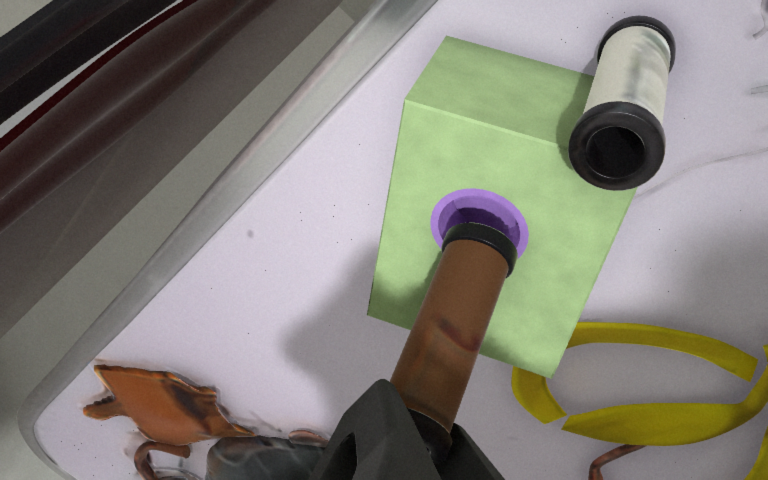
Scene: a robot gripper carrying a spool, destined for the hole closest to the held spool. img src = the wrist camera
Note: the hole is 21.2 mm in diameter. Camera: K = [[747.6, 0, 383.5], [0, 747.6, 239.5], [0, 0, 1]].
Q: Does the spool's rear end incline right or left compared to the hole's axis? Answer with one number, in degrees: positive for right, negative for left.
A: -1

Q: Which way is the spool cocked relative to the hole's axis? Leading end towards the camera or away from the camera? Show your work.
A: If it were straight, the spool would be seen about 39° from end-on
It's seen about 56° from end-on
Its rear end leans 56 - 39 = 17° away from the camera, so its leading end points towards the camera
Answer: towards
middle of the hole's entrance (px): (478, 230)
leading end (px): (482, 245)
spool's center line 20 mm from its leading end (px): (456, 311)
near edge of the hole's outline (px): (490, 198)
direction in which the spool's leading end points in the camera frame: [0.37, -0.77, 0.52]
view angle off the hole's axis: 38 deg
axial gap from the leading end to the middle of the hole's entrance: 5.3 mm
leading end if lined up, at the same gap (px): (473, 242)
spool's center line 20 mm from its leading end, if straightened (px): (462, 297)
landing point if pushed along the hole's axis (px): (486, 232)
